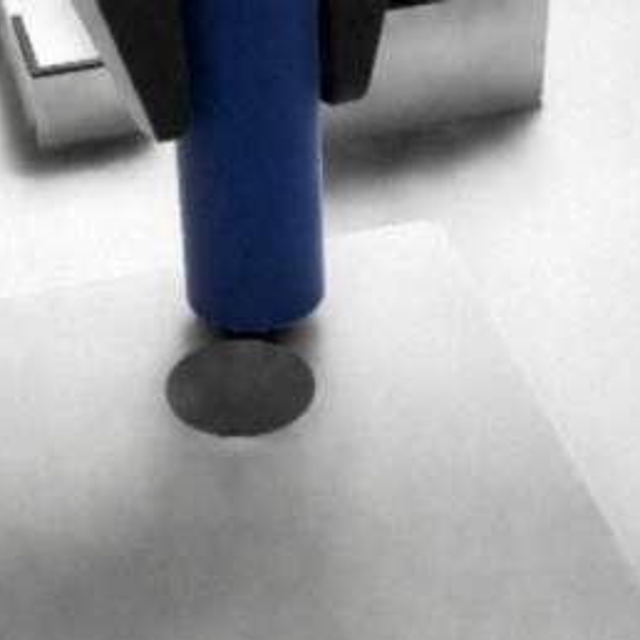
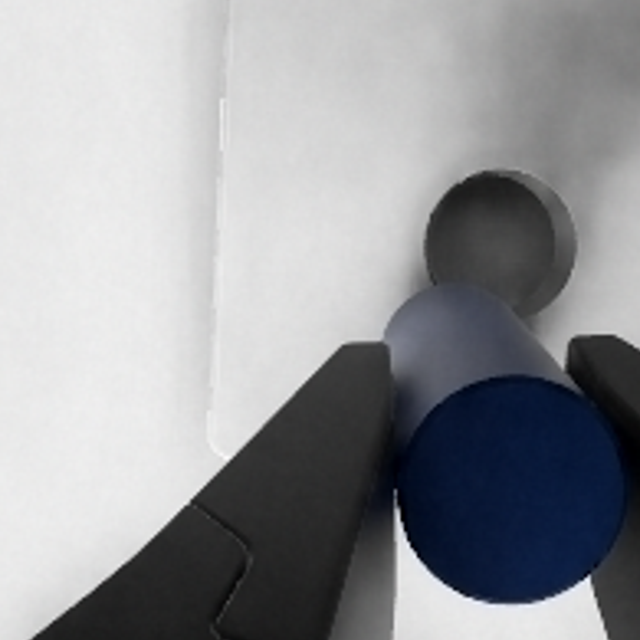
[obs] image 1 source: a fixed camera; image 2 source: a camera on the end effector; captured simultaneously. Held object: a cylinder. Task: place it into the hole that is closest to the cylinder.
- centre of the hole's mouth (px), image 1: (239, 386)
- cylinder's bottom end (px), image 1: (255, 294)
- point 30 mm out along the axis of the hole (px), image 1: (231, 165)
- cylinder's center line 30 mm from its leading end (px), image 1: (243, 61)
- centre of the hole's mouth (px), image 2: (501, 245)
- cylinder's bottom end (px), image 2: (453, 356)
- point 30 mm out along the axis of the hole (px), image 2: (544, 251)
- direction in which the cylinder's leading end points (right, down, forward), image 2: [-0.06, -0.05, 1.00]
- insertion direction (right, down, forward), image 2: [-0.06, 0.03, 1.00]
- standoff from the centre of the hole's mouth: 3 mm
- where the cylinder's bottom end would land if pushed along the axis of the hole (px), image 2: (451, 353)
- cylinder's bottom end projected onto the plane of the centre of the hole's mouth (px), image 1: (256, 313)
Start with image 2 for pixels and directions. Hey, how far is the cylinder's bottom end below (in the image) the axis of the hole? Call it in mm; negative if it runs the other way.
12
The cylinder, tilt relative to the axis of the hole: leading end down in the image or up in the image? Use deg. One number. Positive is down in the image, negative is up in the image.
-5
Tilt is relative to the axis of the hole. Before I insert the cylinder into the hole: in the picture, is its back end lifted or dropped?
Dropped
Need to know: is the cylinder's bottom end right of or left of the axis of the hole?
left
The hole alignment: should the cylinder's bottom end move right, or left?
right
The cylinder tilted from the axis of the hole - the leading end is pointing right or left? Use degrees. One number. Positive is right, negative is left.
0
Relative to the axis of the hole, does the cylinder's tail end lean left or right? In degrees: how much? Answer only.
0°
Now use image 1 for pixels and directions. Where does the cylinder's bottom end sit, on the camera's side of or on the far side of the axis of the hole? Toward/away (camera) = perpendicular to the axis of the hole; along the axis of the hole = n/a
far side
